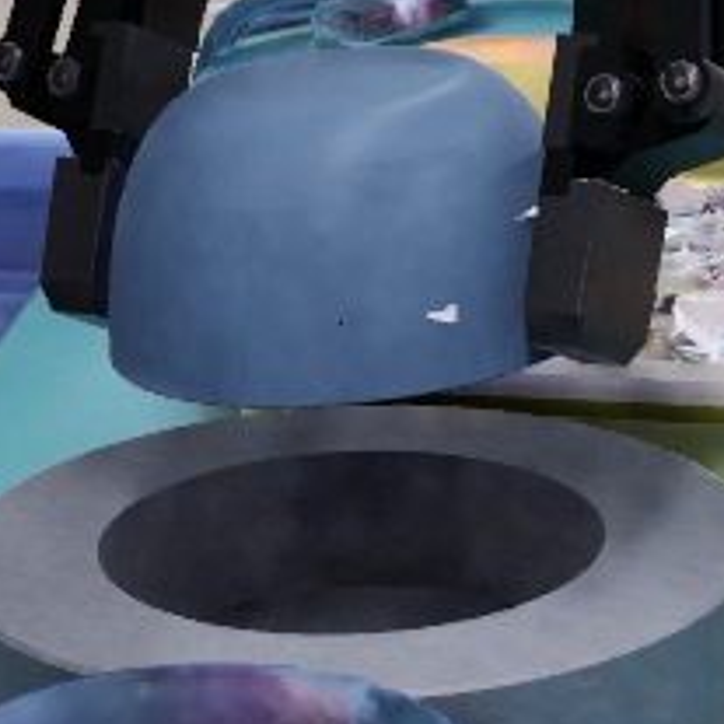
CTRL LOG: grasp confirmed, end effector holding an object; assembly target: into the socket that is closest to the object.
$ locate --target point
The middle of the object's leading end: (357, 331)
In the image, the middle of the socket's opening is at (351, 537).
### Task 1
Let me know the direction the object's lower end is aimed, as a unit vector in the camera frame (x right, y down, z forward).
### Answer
[0.11, 0.94, 0.33]
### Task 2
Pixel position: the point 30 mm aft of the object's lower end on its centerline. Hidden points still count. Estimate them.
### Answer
(332, 96)
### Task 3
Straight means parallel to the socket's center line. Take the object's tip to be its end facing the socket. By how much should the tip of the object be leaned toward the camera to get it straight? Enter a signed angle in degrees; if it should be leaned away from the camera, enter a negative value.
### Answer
-2°
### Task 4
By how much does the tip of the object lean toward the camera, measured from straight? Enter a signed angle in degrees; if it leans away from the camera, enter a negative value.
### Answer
2°
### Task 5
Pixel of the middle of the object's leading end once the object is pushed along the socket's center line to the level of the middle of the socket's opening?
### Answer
(365, 527)
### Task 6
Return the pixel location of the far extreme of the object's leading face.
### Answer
(354, 264)
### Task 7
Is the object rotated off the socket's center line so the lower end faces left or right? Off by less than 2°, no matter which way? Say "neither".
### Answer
right
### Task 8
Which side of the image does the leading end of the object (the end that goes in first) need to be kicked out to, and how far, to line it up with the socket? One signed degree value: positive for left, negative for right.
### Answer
4°
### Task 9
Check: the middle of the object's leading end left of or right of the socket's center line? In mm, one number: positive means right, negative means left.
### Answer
2
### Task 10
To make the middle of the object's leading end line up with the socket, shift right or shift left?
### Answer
left
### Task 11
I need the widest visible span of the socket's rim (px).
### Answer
508 px
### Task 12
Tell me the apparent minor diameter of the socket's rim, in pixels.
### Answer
183 px
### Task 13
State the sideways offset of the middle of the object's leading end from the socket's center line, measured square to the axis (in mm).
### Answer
4 mm
